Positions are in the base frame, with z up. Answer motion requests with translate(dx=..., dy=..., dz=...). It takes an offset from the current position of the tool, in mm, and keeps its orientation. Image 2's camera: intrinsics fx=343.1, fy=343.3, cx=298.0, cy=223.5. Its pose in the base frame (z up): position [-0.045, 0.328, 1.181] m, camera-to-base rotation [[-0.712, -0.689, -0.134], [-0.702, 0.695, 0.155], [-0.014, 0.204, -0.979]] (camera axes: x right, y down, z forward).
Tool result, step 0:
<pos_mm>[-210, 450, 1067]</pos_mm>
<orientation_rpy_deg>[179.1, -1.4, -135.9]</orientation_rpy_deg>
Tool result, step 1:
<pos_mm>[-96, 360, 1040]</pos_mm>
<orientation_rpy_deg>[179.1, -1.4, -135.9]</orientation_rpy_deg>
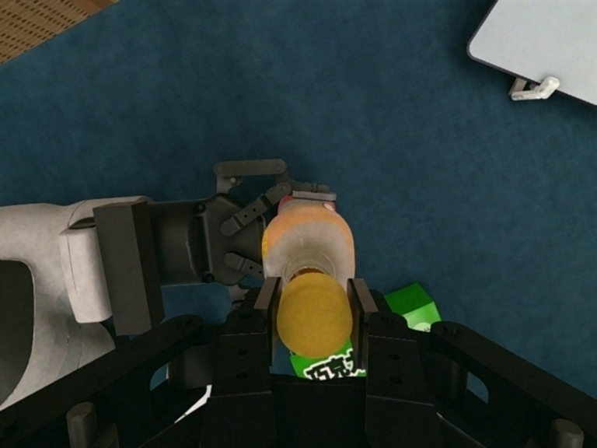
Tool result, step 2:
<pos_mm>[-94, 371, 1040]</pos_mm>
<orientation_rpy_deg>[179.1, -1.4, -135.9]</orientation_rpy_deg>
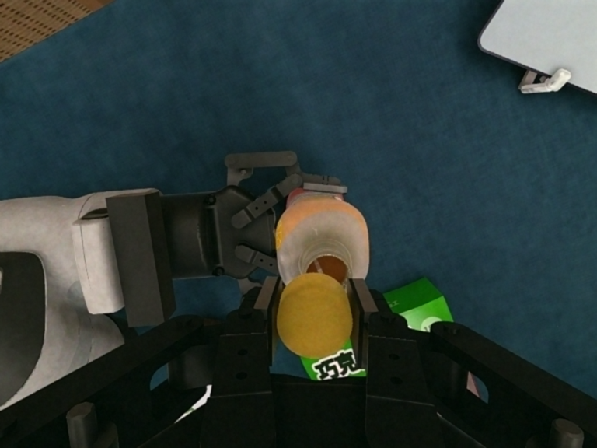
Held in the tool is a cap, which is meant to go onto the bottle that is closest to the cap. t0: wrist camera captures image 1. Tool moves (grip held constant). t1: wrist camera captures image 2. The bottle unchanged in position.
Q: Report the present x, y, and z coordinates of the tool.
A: [-94, 371, 1040]

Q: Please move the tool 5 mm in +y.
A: translate(dx=0, dy=5, dz=0)
